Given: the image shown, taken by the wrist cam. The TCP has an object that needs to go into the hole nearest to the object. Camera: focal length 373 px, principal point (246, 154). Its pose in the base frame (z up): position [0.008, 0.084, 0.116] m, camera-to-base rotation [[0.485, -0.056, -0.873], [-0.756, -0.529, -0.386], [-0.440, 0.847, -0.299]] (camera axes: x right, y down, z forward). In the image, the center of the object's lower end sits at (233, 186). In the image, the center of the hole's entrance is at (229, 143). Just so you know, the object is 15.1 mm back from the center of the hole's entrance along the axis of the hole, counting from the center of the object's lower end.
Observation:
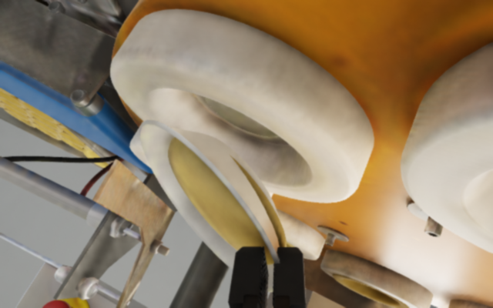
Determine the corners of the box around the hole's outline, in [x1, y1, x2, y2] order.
[150, 88, 311, 187]

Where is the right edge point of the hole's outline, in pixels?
(307, 185)

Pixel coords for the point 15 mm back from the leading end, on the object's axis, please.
(203, 211)

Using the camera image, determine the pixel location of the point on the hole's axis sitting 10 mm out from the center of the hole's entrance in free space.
(217, 165)

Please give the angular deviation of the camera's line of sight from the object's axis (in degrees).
70.1°

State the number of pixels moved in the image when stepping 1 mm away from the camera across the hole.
0.8

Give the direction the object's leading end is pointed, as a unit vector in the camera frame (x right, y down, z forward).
[0.71, -0.56, 0.41]

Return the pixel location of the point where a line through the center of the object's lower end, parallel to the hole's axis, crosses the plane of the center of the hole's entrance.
(251, 152)

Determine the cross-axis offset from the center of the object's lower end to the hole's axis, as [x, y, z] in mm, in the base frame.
[-7.5, 6.9, 0.0]

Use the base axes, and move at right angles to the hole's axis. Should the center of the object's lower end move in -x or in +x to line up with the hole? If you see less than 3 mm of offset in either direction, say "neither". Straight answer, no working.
-x

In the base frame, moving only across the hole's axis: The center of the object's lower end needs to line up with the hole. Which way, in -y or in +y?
+y

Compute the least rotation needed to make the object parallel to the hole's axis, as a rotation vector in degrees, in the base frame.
[24, 1, 0]

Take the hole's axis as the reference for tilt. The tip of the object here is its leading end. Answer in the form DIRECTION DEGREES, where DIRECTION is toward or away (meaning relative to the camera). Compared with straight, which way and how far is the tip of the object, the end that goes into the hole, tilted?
away 8.6

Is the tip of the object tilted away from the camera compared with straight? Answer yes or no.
yes

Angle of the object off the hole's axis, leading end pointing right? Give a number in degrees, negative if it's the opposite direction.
22.1

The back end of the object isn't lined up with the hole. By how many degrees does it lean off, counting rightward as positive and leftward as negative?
-22.1°

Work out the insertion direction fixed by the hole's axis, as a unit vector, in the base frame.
[0.00, 0.00, -1.00]
